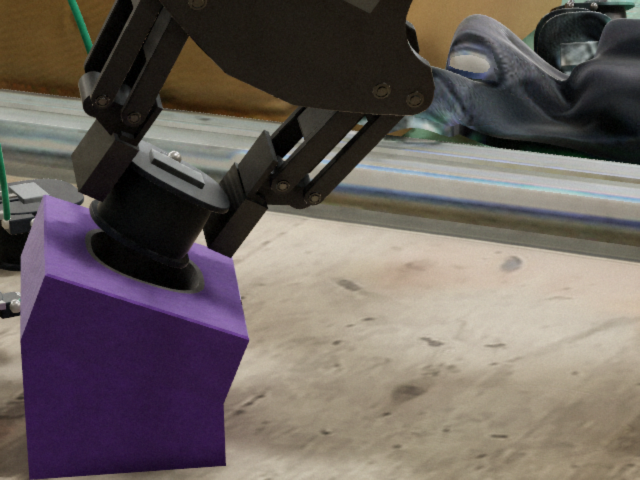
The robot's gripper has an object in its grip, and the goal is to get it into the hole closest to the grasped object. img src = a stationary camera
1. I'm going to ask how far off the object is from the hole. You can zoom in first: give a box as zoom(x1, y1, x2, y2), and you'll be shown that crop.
zoom(0, 0, 370, 370)
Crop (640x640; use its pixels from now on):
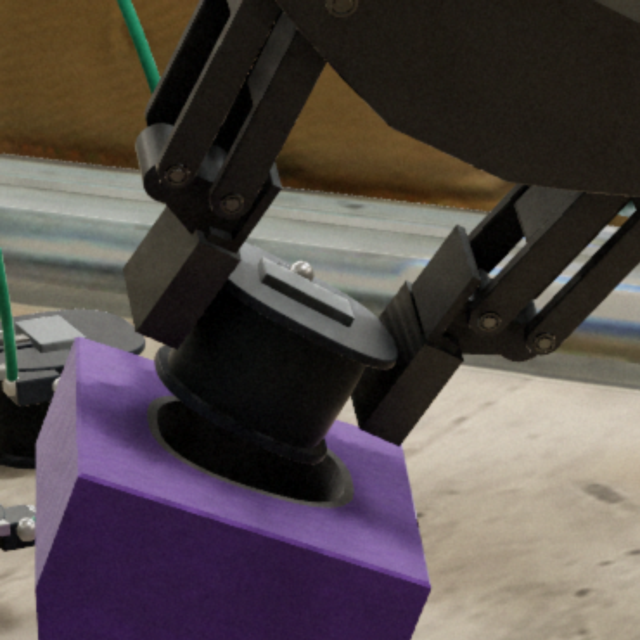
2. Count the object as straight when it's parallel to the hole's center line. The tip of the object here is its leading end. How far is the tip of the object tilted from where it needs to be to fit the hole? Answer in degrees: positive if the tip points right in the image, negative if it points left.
-8.7°
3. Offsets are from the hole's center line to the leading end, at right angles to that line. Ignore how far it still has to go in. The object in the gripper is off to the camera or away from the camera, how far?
Away from the camera, 1 mm.
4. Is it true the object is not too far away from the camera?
No
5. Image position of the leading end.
[237, 408]
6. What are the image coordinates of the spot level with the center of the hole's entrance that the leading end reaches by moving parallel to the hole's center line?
[226, 438]
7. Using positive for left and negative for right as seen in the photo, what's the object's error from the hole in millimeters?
+4 mm
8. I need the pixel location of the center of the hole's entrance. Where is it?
[250, 450]
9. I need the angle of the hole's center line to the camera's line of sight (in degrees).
70.5°
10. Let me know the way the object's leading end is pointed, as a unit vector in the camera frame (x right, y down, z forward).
[-0.50, 0.84, 0.22]
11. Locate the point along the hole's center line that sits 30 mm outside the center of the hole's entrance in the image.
[314, 286]
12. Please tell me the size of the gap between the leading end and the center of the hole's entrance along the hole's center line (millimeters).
6 mm
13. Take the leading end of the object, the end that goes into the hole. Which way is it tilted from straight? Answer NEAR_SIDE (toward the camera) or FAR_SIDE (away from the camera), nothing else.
NEAR_SIDE
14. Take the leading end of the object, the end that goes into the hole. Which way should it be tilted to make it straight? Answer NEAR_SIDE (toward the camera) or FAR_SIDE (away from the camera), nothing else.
FAR_SIDE
